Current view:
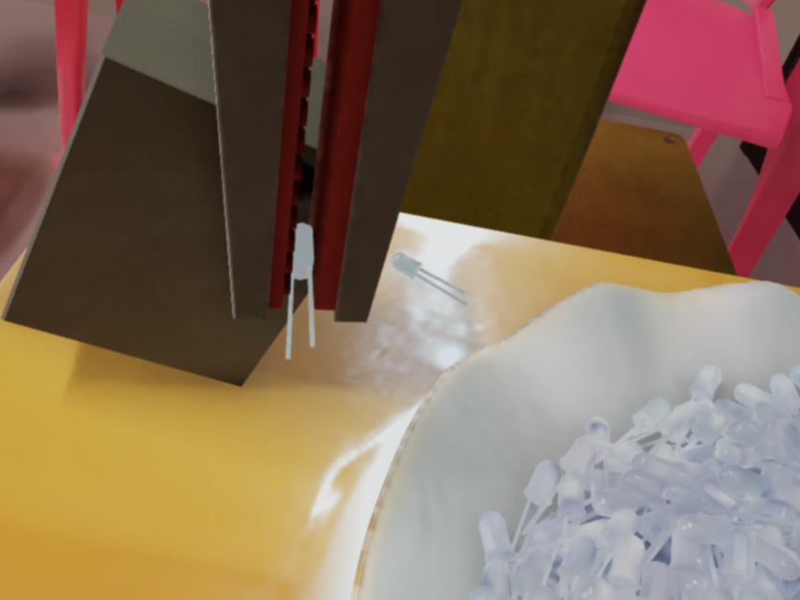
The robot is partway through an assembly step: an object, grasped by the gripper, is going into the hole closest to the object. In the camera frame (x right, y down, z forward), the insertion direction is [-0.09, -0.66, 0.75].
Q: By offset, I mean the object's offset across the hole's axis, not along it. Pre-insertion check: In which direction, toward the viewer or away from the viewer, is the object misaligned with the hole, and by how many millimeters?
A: Toward the viewer, 6.4 mm
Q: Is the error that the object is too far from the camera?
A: No
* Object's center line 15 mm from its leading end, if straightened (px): (302, 294)
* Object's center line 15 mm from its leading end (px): (300, 299)
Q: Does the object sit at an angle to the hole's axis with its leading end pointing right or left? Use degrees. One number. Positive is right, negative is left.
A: +1
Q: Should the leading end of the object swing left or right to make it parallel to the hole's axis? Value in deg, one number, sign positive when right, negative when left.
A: -1
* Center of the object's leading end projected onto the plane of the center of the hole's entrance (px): (300, 153)
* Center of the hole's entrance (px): (299, 182)
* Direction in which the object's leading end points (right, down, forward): [-0.06, -0.71, 0.70]
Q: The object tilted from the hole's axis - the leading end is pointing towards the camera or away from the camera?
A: Towards
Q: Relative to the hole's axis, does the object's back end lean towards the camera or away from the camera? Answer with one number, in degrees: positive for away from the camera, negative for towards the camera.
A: +4
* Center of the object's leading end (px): (301, 228)
